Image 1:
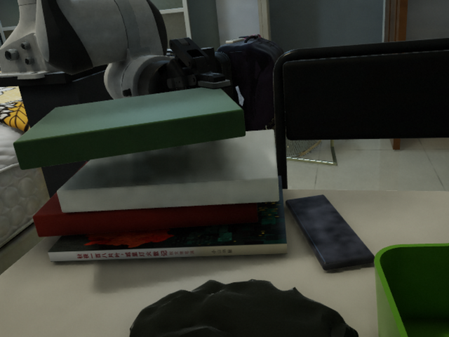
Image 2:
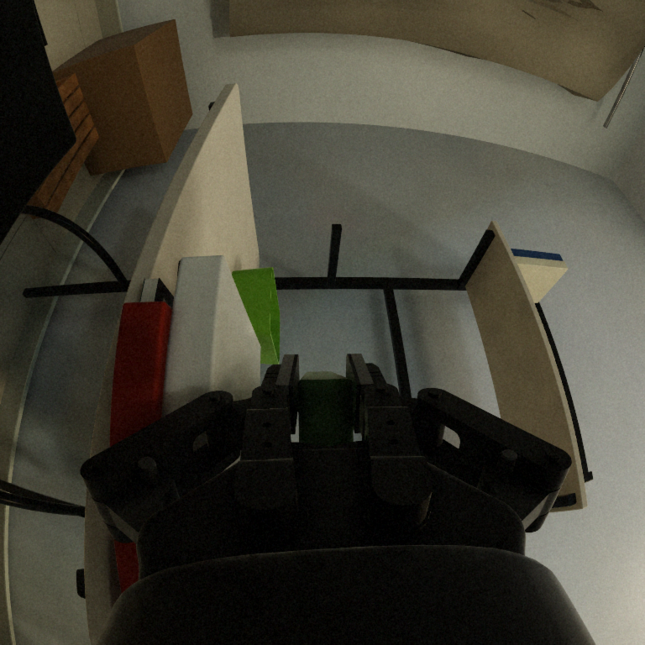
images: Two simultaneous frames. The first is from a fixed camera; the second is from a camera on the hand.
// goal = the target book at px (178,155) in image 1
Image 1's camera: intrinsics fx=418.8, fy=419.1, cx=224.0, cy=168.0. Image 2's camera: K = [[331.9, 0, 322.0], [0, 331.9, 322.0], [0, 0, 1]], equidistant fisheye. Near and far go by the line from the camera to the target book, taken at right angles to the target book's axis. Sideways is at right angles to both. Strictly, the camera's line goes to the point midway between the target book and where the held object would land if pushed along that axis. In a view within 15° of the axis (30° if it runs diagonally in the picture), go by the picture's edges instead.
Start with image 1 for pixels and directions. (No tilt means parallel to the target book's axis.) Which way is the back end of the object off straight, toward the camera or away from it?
Away from the camera, by 2°.
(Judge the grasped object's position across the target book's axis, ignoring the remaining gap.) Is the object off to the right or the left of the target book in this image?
The left
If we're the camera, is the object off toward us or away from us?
toward us
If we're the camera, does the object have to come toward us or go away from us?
away from us
